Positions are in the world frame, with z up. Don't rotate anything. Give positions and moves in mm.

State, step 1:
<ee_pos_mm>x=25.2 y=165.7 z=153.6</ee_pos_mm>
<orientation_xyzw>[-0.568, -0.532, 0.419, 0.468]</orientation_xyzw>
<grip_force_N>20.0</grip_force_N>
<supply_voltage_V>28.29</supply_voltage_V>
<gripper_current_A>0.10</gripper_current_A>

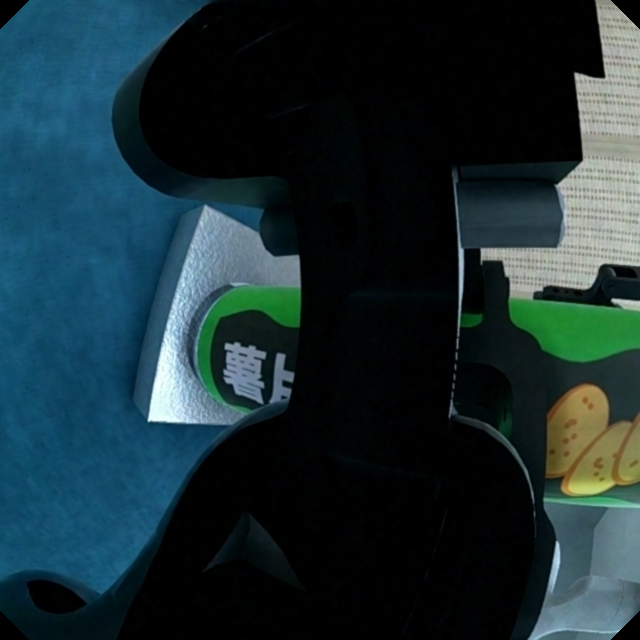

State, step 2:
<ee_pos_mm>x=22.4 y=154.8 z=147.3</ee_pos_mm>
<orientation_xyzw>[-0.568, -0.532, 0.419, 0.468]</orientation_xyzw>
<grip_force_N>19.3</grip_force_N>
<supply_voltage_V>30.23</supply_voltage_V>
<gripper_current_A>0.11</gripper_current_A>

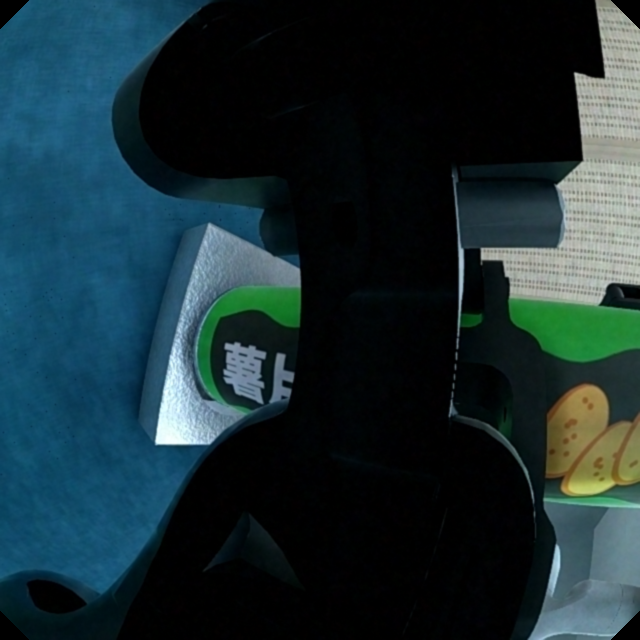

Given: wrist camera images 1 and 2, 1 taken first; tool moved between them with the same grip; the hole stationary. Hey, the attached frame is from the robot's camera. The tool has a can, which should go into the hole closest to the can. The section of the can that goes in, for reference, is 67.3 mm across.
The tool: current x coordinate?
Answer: 22.4 mm
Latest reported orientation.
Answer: [-0.568, -0.532, 0.419, 0.468]
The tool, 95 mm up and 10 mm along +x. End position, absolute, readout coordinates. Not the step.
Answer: x=32.4 y=154.8 z=242.3
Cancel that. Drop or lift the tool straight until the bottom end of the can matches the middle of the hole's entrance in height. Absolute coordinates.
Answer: x=22.4 y=154.8 z=137.7
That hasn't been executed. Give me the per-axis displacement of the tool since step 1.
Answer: x=-2.8 y=-10.9 z=-6.3
